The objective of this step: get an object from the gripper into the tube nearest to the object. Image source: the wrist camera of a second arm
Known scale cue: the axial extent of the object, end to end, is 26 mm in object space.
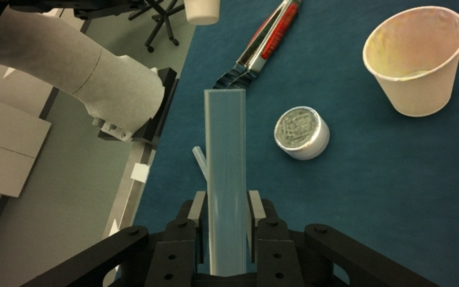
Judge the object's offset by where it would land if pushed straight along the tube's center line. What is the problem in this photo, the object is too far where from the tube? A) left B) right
A
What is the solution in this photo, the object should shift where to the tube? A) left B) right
B
